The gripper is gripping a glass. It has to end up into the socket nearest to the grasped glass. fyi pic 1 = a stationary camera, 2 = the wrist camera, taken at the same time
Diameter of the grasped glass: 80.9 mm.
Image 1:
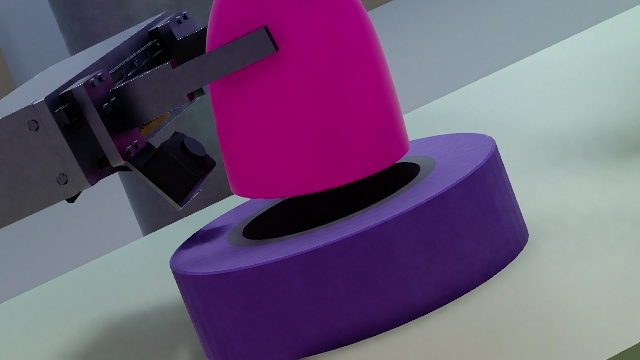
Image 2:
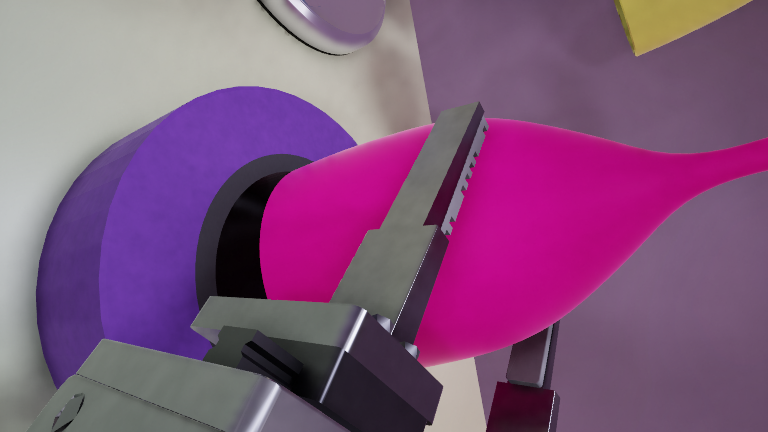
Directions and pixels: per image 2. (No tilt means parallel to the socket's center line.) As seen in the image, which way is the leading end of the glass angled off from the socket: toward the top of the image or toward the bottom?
bottom
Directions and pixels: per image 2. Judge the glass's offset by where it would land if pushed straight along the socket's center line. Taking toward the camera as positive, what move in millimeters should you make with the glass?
1.1 mm
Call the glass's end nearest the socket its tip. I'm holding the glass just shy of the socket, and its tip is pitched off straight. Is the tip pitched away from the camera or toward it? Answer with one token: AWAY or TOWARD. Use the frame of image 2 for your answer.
TOWARD
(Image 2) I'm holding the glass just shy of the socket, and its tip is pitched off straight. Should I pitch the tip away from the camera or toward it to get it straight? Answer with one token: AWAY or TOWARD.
AWAY
